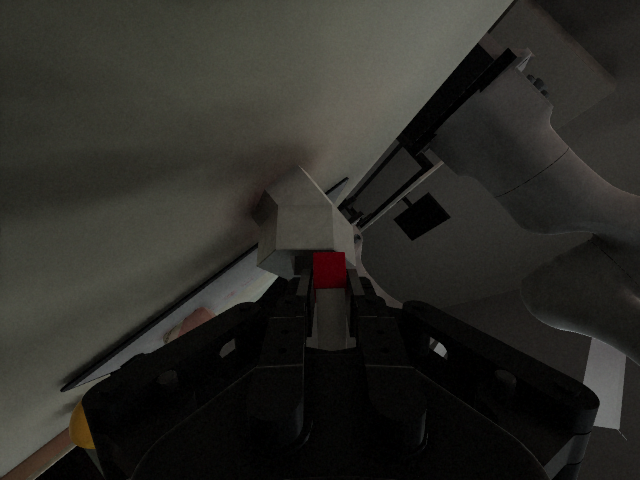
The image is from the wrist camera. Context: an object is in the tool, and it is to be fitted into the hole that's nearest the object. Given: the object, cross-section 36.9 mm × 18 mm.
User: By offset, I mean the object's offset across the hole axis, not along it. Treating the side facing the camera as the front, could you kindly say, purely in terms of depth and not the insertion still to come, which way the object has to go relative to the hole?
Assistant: Toward the back

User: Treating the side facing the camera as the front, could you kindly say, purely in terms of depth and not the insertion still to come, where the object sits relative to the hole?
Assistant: In front of it

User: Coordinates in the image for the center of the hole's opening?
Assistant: (306, 266)

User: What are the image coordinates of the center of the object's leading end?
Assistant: (328, 263)

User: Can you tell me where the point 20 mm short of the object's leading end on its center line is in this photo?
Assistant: (329, 295)

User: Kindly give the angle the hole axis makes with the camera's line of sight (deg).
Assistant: 70

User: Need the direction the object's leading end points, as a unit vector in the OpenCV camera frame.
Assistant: [-0.02, -0.90, 0.43]

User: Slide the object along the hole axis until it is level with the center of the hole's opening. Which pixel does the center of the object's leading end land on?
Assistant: (328, 259)
